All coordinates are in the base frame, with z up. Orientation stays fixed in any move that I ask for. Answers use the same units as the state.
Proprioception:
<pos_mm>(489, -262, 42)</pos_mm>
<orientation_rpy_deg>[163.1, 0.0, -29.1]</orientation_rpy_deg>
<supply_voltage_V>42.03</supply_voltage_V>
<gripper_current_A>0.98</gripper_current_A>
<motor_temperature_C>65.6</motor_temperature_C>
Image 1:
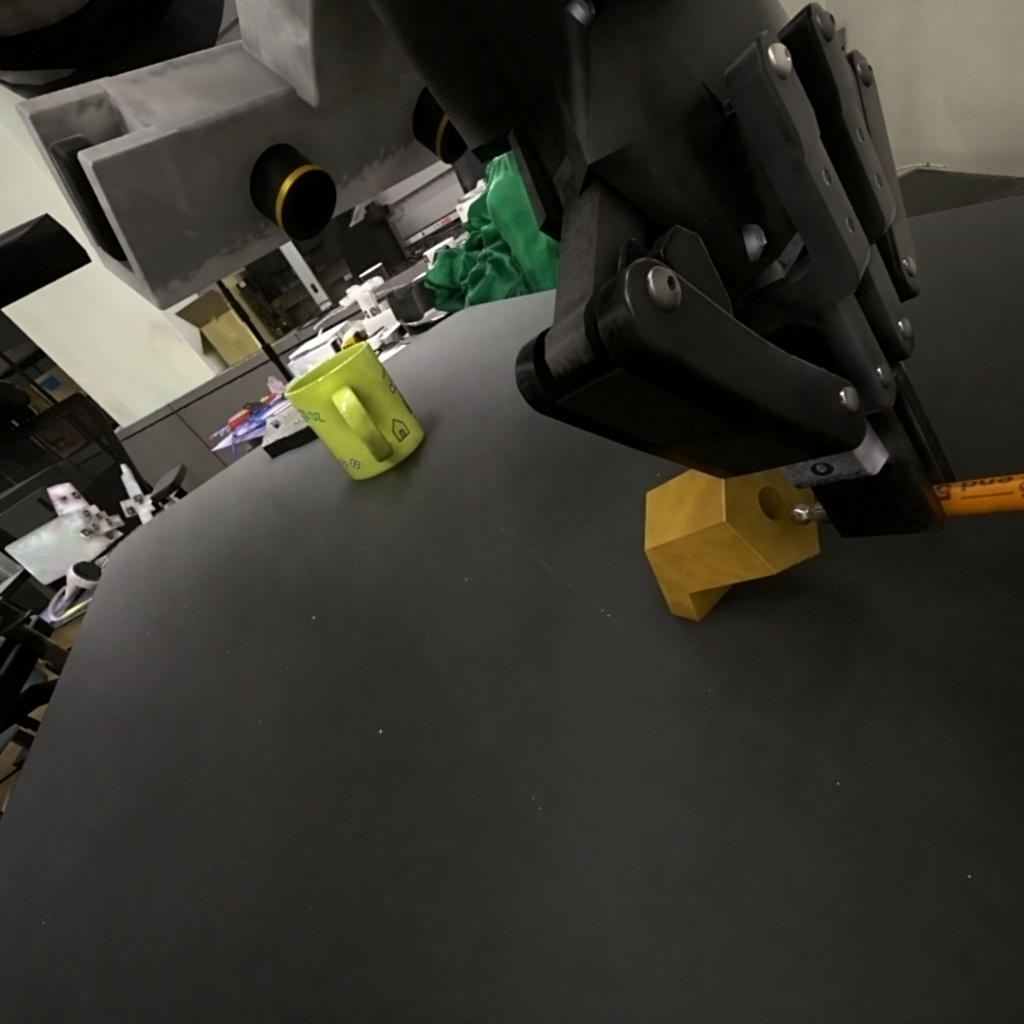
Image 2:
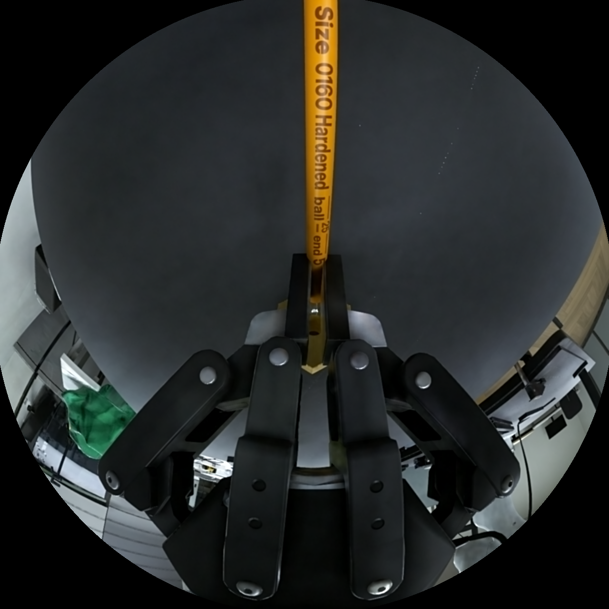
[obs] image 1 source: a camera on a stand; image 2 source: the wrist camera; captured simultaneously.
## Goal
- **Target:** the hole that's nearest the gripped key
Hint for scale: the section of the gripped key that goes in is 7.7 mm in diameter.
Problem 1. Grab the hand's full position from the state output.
(489, -262, 42)
